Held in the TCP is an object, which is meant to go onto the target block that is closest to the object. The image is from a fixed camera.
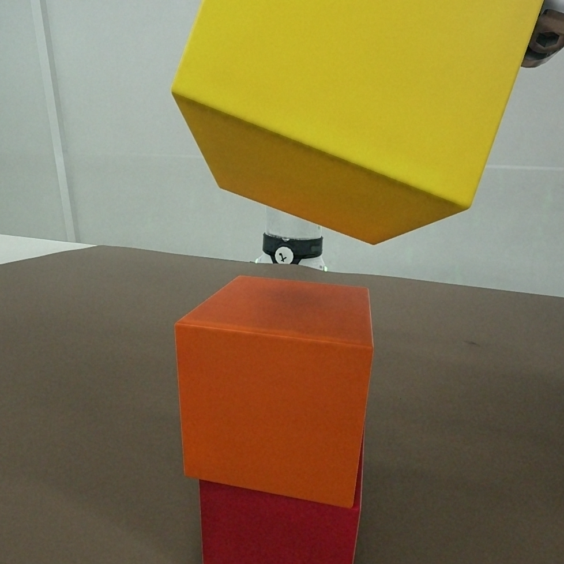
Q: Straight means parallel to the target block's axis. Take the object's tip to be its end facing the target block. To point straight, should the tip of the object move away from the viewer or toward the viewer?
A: away
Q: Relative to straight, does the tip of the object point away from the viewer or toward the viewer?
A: toward
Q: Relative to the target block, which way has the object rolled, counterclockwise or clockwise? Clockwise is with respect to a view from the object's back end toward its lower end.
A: counterclockwise
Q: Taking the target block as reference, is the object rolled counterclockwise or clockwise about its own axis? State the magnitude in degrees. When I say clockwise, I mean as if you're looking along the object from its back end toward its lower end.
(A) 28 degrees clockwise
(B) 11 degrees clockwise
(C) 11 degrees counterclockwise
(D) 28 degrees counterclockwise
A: C
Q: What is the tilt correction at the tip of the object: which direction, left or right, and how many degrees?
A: Right, 16°
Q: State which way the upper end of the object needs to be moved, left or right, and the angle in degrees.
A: Left, 16 degrees
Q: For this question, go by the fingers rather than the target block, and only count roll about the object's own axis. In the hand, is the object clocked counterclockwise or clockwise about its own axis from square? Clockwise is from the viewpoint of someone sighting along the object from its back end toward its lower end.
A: counterclockwise
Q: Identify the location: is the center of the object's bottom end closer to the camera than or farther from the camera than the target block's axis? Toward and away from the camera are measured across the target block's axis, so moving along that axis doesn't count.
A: closer
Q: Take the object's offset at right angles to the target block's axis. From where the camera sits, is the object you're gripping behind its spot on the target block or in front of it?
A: In front
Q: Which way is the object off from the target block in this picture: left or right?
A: right
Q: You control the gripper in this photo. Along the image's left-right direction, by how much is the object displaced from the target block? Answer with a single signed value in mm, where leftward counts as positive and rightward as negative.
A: -3.2 mm
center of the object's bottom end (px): x=307, y=196
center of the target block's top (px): x=288, y=301
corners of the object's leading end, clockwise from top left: x=166, y=91, x=472, y=211, x=374, y=246, x=217, y=187
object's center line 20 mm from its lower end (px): x=337, y=110
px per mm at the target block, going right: 3.3
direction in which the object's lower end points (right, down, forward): [-0.33, 0.94, 0.00]
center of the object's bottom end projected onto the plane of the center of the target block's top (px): x=299, y=328
